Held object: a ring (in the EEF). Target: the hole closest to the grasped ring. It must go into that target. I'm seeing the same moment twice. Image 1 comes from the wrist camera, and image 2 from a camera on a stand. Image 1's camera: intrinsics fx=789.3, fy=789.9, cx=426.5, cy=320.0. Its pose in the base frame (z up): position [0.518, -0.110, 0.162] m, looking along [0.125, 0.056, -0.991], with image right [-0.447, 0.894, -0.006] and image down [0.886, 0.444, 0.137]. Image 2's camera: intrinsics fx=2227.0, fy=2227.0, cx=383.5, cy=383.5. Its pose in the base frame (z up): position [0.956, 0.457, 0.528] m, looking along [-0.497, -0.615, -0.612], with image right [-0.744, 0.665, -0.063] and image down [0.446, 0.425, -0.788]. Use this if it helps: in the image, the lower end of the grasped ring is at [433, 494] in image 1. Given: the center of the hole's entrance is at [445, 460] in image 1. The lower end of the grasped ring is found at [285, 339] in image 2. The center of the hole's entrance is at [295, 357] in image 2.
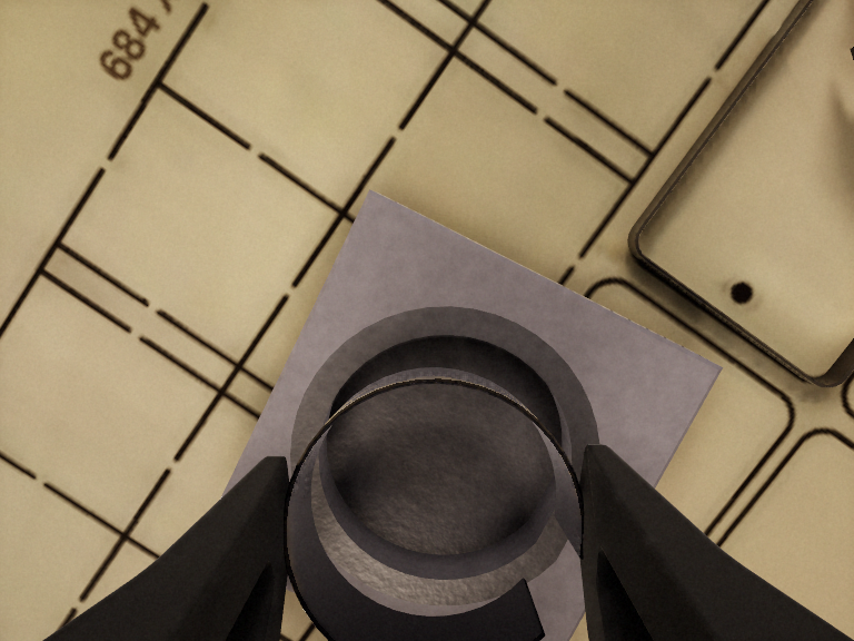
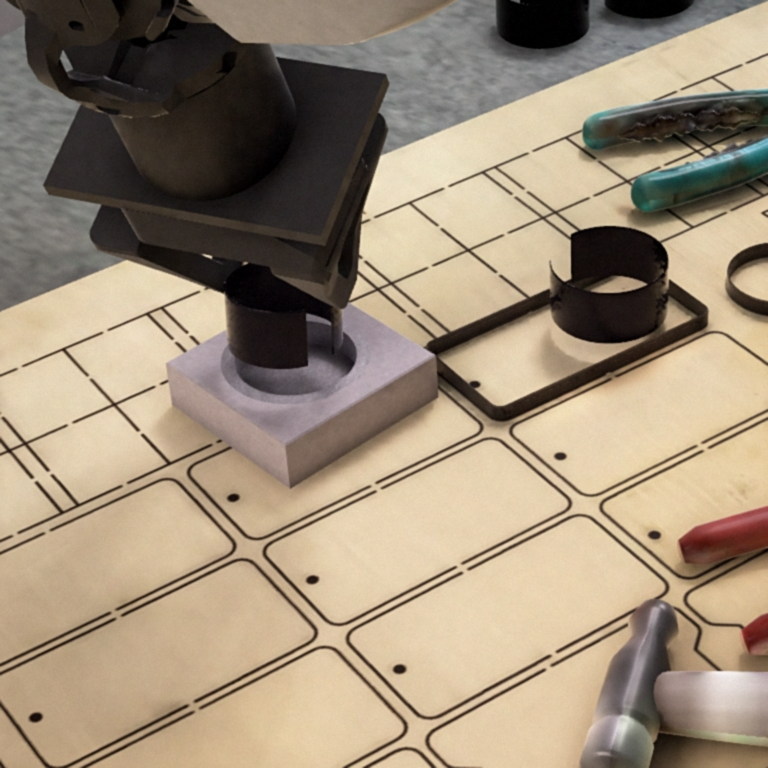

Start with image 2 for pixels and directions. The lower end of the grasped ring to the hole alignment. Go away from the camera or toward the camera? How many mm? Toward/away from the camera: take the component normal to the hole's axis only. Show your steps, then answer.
Image 2: leading end at [285, 339], hole at [295, 357]
Image 1: leading end at [433, 494], hole at [445, 460]
Let g be the gap along the axis, d the offset away from image 2's camera, and s the offset to the right in image 2
s ≈ -3.2 mm
In image 2 it looks 7.1 mm out along the axis: 0.8 g + 0.6 d = 7.1
In image 1 it looks 5.6 mm out along the axis: 0.31 g - 0.87 d - 0.39 s = 5.6
Solving: g = 10.0 mm, d = -1.5 mm
Final answer: away, 1.5 mm
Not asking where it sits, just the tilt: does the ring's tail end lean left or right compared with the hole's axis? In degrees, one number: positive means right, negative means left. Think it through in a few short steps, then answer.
Leading end at [285, 339]
20 mm back along its center line: [283, 292]
If it were straight, that would be at [280, 296]
The difference has a component of 3.2 px right
At about 2.71 px/mm, that's 3.2 / 2.71 = 1.2 mm
Its tail end leans asin(1.2 / 20) = 3° that way, so its leading end points left
Final answer: 3
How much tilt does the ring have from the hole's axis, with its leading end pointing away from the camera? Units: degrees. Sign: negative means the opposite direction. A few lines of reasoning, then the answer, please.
If it were straight, the ring would be seen about 54° from end-on
It's seen about 60° from end-on
Its tail end leans 60 - 54 = 6° away from the camera, so its leading end points toward the camera
Final answer: -6
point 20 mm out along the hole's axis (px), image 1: [447, 499]
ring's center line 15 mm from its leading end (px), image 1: [433, 516]
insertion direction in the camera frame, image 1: [0.01, -0.14, 0.99]
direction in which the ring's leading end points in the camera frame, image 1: [0.00, -0.01, 1.00]
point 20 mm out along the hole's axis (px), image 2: [290, 314]
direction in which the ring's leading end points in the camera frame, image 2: [0.01, 0.86, 0.52]
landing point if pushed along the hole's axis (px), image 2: [287, 360]
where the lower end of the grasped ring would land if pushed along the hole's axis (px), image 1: [433, 474]
